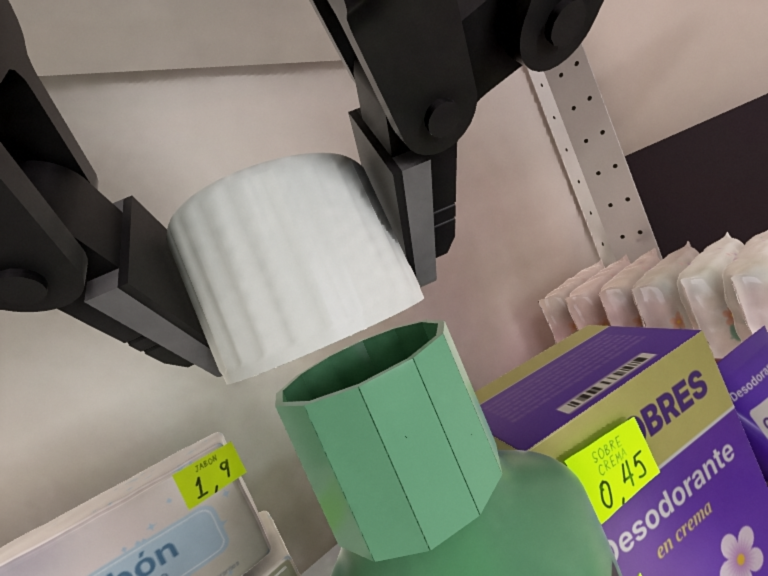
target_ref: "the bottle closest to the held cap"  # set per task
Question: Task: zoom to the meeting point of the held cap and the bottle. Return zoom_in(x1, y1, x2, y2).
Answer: zoom_in(90, 80, 510, 500)
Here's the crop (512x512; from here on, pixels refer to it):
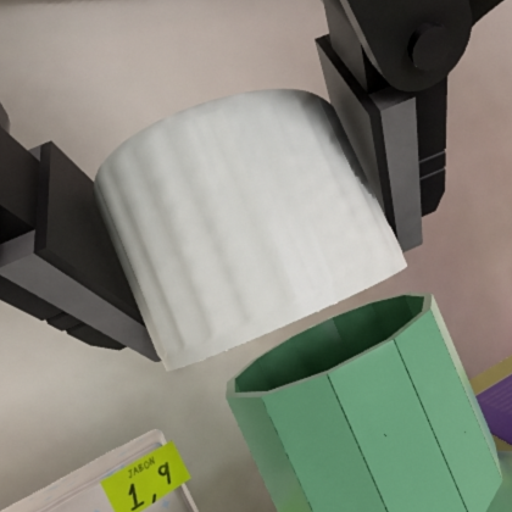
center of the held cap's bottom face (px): [293, 315]
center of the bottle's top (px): [330, 337]
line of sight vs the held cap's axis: 87°
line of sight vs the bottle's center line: 78°
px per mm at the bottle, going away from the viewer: 1.3
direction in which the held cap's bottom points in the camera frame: [0.40, 0.92, -0.02]
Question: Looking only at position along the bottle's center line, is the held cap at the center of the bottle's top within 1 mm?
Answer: no
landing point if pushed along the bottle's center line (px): [306, 344]
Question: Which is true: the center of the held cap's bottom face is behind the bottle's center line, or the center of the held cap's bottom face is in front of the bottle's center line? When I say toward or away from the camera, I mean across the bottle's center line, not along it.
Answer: behind
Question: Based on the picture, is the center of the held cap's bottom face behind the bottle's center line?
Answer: yes
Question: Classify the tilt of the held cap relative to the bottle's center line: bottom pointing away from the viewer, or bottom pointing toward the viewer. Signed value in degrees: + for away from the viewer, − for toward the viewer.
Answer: -5
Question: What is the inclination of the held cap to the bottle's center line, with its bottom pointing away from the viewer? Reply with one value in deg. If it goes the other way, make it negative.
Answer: -5
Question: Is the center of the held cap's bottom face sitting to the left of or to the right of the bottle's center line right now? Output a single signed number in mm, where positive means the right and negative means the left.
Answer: -4.2
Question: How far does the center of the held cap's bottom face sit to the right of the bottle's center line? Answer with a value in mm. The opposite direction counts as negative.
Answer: -4.2
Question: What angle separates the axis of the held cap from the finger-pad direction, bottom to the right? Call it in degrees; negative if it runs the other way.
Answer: -1
